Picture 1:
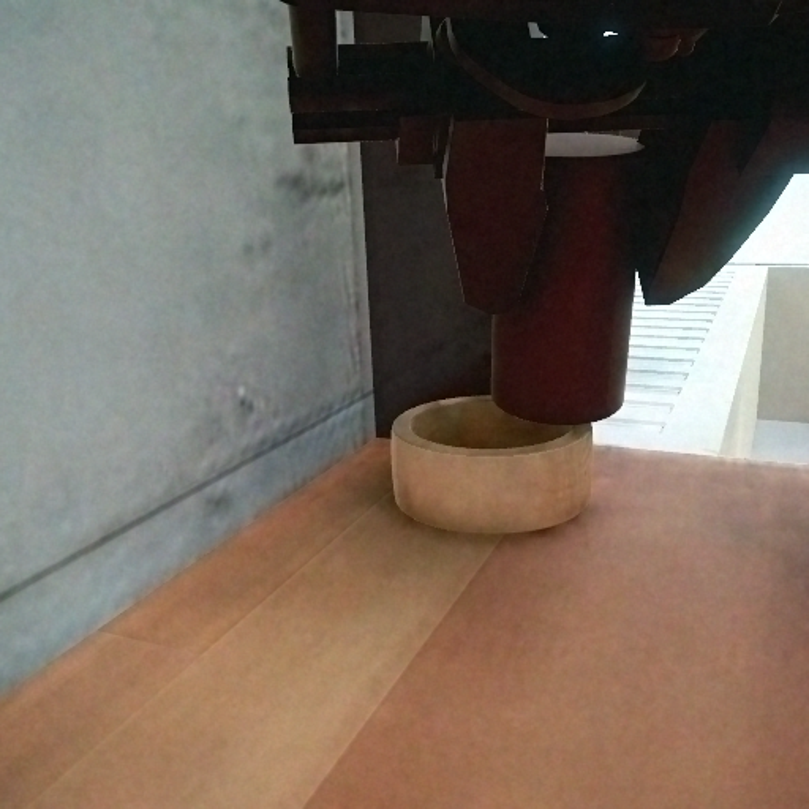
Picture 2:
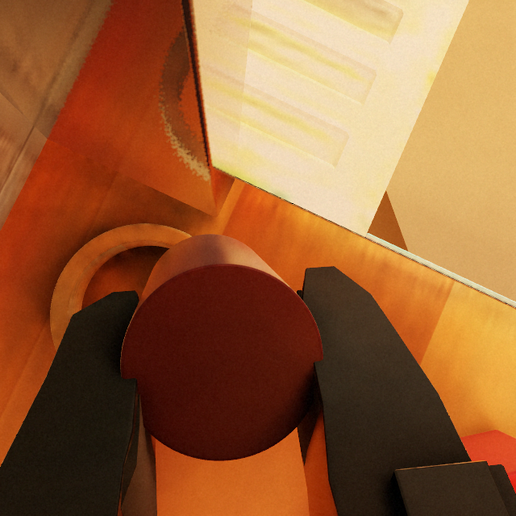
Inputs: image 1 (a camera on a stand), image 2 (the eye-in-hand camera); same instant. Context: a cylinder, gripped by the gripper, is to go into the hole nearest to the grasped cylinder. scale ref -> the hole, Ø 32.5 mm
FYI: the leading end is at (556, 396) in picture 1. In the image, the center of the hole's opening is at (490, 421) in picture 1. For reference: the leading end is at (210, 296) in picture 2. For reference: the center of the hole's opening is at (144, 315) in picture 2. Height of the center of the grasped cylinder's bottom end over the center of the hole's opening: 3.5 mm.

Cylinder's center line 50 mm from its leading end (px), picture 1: (570, 148)
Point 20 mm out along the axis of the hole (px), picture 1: (489, 324)
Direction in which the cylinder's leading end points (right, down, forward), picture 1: [0.03, 0.90, 0.43]
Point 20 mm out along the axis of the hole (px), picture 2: (135, 320)
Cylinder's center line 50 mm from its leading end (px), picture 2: (223, 363)
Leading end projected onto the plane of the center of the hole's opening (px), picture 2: (209, 296)
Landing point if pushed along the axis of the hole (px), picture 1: (556, 412)
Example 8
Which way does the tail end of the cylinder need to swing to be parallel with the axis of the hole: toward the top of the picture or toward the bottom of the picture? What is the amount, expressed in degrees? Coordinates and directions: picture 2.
Up, 9°
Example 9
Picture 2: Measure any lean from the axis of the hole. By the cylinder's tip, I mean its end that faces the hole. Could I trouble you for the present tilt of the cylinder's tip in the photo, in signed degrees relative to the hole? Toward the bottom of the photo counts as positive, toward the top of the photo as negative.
-9°
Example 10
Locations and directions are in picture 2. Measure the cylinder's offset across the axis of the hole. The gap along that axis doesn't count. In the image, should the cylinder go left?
Yes
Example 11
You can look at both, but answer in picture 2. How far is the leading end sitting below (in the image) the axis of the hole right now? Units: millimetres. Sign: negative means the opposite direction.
-4.1
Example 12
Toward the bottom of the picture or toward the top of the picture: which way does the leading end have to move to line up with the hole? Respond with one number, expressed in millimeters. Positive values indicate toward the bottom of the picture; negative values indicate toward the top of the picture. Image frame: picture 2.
4.1
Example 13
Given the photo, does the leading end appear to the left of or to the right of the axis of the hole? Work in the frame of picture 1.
Right
